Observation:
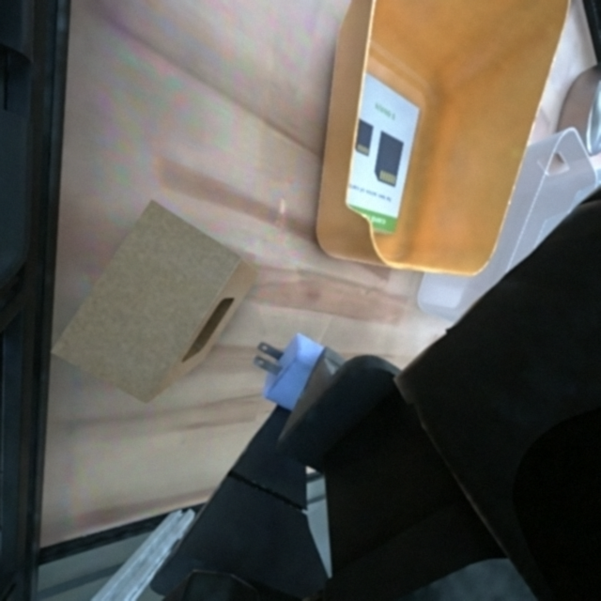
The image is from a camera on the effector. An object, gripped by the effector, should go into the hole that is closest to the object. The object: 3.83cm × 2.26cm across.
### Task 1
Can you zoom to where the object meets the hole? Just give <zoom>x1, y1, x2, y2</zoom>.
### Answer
<zoom>150, 230, 350, 430</zoom>
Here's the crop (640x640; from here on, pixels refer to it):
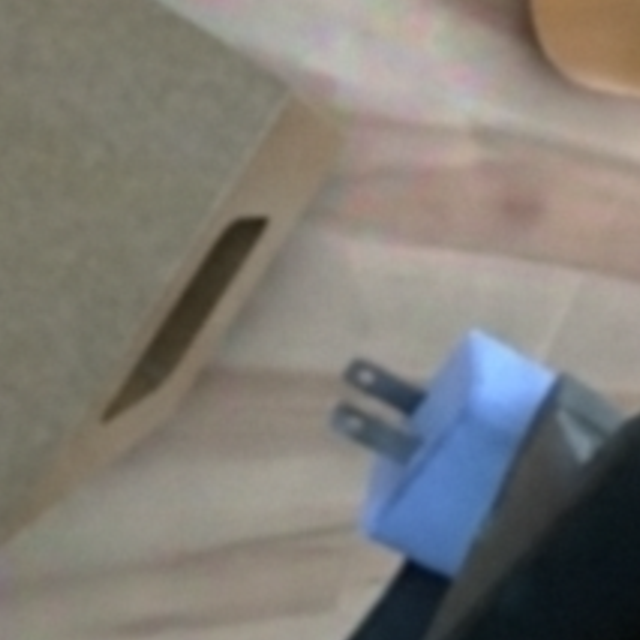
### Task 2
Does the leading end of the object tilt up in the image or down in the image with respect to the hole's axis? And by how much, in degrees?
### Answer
3 deg down
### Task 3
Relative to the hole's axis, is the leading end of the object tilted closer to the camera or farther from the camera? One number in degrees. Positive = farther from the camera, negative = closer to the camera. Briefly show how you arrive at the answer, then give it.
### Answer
If it were straight, the object would be seen about 91° from end-on
It's seen about 99° from end-on
Its tail end leans 99 - 91 = 8° farther from the camera, so its leading end points closer to the camera
Answer: -8
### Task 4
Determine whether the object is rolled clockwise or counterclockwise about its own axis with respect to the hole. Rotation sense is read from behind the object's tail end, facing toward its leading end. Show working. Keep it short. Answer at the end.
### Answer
Across its leading end, its midline runs from (332, 398) to (349, 375)
Matched to the hole, that would run from (332, 401) to (350, 372)
So it's rolled about 17° counterclockwise
Answer: counterclockwise
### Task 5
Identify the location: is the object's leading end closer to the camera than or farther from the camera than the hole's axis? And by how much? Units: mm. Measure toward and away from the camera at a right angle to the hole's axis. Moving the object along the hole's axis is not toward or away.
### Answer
3.4 mm closer
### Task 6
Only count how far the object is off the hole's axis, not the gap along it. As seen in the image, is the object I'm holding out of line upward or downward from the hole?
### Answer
upward
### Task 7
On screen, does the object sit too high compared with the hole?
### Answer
Yes
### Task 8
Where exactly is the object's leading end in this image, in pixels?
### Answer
(341, 387)
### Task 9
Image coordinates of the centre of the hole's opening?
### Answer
(194, 311)
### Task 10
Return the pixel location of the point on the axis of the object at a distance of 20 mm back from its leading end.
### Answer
(435, 436)
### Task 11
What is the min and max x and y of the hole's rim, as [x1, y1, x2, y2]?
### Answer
[90, 215, 275, 433]
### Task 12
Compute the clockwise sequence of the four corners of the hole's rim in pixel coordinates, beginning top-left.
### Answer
(230, 217), (275, 215), (165, 385), (90, 433)
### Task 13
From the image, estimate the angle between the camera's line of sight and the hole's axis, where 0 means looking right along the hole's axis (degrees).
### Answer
76
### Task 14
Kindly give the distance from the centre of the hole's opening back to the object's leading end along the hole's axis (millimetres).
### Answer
29.3
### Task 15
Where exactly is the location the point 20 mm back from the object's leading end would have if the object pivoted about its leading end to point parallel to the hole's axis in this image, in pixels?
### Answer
(436, 444)
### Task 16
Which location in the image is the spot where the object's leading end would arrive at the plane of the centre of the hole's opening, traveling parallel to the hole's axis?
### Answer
(196, 300)
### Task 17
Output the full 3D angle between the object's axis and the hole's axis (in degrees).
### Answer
9
